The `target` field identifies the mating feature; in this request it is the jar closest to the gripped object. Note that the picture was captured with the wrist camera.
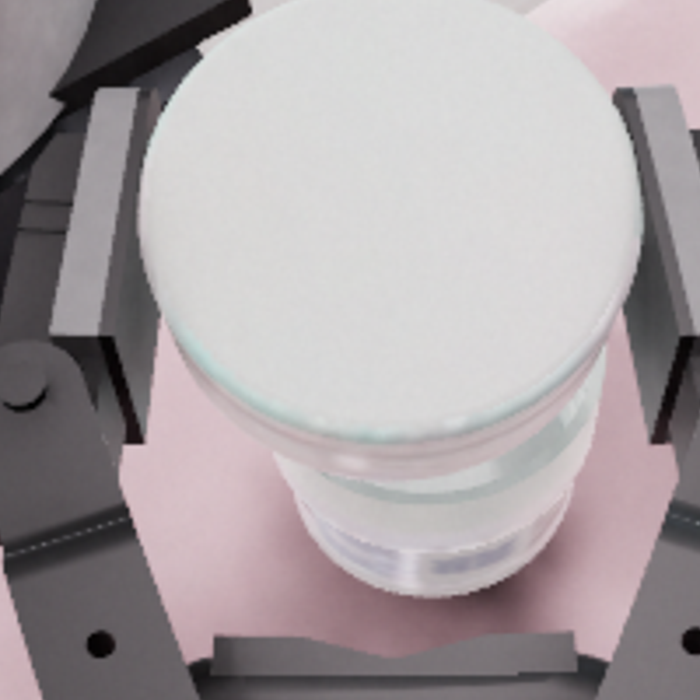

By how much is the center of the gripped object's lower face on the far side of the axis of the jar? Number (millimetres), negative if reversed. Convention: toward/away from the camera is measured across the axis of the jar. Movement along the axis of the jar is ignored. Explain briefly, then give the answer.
Bottom at (390, 259), jar at (428, 343)
Gap along the axis ≈ 32.8 mm
Pushed straight on, it lands at (398, 388)
Its miss has a component of 43.3 px nearer to the camera
Scale that way ≈ 6.07 px/mm
Offset = 43.3 / 6.07 = 7.1 mm
Final answer: -7.1

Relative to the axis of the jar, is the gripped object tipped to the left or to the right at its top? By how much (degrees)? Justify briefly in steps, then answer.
Bottom at (390, 259)
20 mm back along its center line: (390, 190)
If it were straight, that would be at (383, 157)
The difference has a component of 6.4 px to the right
At about 9.2 px/mm, that's 6.4 / 9.2 = 0.7 mm
Its top leans asin(0.7 / 20) = 2° that way, so its bottom points to the left
Final answer: right, 2 degrees

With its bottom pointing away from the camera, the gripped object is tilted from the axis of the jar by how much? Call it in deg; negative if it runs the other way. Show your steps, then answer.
Bottom at (390, 259)
20 mm back along its center line: (390, 190)
If it were straight, that would be at (383, 157)
The difference has a component of 30.3 px nearer to the camera
At about 7.27 px/mm, that's 30.3 / 7.27 = 4.2 mm
Its top leans asin(4.2 / 20) = 12° that way, so its bottom points further from the camera
Final answer: 12

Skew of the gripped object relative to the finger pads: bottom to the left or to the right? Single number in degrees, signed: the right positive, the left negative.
0
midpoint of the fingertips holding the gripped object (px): (389, 154)
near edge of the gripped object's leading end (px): (397, 482)
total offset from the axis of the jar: 8.5 mm
